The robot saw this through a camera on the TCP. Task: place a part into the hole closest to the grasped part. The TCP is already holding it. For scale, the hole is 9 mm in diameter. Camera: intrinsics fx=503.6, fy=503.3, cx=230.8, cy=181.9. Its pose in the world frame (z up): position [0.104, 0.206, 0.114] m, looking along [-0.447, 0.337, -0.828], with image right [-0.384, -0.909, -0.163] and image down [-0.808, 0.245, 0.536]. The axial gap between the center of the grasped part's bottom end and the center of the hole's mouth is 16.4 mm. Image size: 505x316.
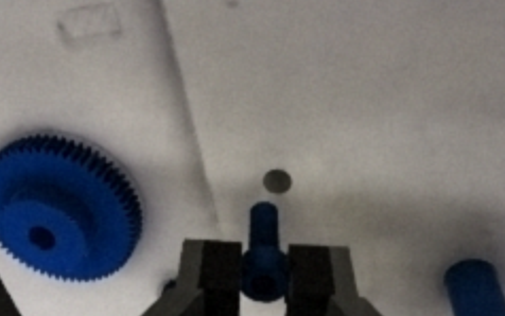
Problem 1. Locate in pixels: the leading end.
(263,212)
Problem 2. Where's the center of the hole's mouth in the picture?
(277,182)
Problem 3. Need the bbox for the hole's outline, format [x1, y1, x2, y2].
[262, 169, 291, 193]
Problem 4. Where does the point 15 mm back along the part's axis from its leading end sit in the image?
(264,248)
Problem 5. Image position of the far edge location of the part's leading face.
(262,222)
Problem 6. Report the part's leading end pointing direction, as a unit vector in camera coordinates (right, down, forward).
[0.05, -0.60, 0.80]
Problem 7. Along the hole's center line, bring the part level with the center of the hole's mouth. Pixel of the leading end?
(269,181)
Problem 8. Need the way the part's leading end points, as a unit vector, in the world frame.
[0.10, 0.08, -0.99]
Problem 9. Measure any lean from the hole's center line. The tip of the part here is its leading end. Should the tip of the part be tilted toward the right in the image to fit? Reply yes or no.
yes
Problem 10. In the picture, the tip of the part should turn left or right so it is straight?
right
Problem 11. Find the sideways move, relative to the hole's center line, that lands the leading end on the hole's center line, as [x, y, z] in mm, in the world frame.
[-0.7, -2.3, 0.0]
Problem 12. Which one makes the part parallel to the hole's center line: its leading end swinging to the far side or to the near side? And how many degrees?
3° to the far side
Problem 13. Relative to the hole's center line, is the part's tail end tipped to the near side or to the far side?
far side
